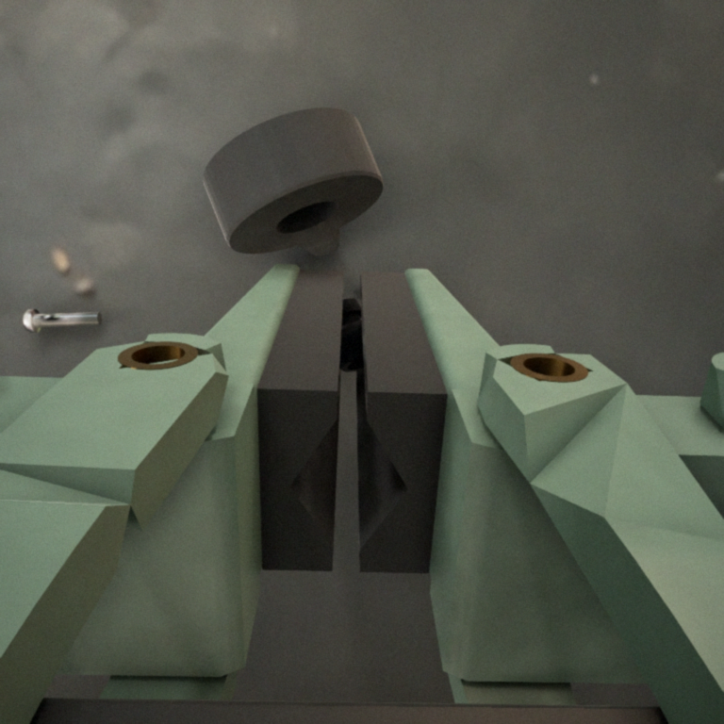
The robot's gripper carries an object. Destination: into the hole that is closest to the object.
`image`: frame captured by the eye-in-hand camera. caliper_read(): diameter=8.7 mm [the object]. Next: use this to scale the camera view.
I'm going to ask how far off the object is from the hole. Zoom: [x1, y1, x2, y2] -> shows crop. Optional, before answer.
[240, 140, 470, 370]
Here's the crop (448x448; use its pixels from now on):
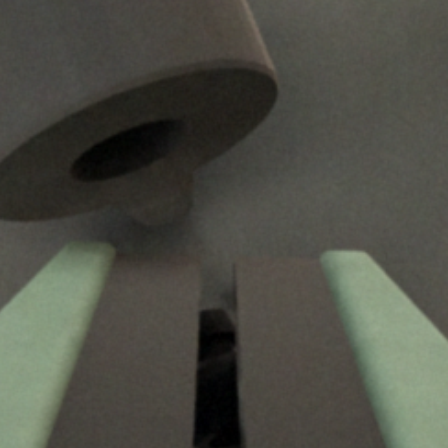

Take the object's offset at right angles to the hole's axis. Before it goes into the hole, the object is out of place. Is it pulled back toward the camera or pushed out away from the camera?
Pulled back

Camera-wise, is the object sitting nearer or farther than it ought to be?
nearer

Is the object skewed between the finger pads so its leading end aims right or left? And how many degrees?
19.1° left

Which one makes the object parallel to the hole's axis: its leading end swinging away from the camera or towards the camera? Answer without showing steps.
towards

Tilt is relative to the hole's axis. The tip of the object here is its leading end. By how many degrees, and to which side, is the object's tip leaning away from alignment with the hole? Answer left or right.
3.0 degrees, right

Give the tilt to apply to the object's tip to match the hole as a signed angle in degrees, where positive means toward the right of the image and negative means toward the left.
-3.0°
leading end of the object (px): (199, 317)
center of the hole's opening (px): (130, 151)
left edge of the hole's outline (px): (69, 176)
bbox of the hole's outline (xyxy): [68, 118, 191, 181]
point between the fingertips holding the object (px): (213, 378)
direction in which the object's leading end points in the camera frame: [-0.31, -0.91, 0.28]
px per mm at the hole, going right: 11.0
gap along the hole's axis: 16.7 mm
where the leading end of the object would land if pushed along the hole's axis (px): (130, 145)
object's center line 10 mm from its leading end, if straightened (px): (241, 422)
